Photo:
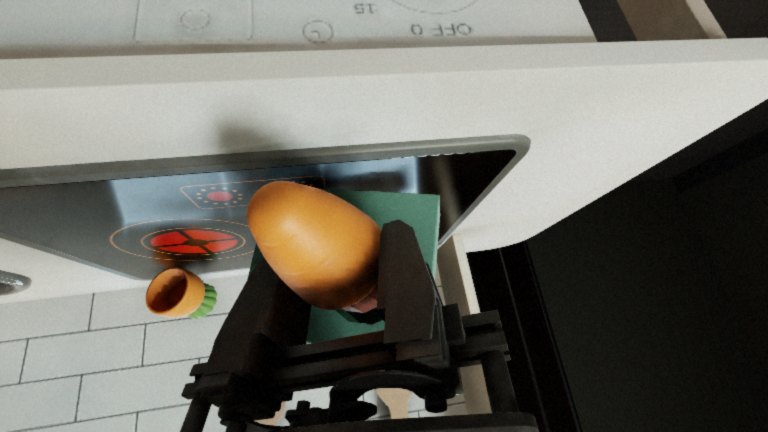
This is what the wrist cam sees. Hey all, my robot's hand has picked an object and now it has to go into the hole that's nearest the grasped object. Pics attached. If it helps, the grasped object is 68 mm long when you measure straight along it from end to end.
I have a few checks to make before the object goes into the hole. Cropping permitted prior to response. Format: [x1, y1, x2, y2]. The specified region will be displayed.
[200, 140, 460, 400]
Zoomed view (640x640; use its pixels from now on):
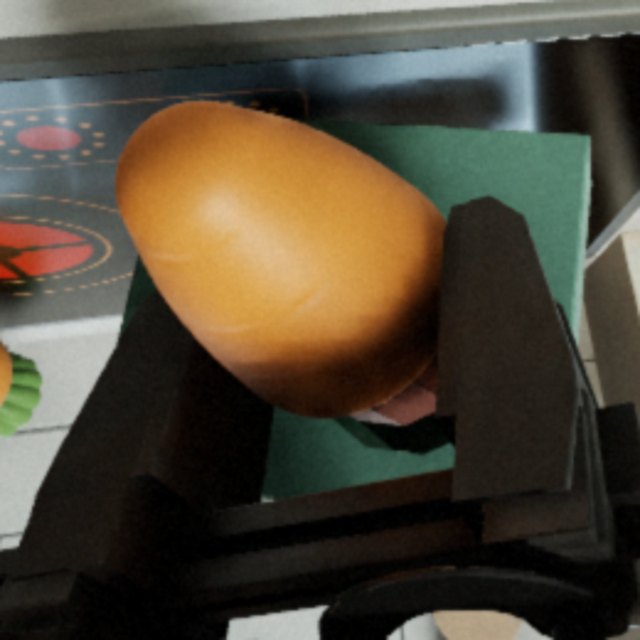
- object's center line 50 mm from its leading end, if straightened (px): (301, 263)
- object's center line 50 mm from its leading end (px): (246, 209)
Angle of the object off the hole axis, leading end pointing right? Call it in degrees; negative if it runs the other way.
8.8
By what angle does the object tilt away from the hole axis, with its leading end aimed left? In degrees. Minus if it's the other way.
-8.8
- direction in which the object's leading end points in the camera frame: [0.31, 0.43, 0.85]
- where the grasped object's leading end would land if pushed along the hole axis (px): (402, 332)
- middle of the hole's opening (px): (410, 339)
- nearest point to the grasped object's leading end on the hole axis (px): (406, 336)
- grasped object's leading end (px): (398, 330)
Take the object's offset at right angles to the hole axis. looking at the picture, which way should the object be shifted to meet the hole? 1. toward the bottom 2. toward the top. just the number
1
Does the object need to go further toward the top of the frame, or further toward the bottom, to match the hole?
Further toward the bottom
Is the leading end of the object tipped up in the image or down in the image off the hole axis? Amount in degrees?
down, 8.3 degrees
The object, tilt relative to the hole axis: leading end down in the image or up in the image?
down
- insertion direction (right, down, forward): [0.16, 0.31, 0.94]
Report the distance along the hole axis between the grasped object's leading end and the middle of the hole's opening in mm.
Unclear when looking along the axis: about 1 to 17 mm. A side view would settle it.
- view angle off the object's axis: 27.8 degrees
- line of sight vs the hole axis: 14.8 degrees
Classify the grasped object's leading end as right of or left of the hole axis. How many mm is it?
left, 1.3 mm
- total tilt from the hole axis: 12.1 degrees
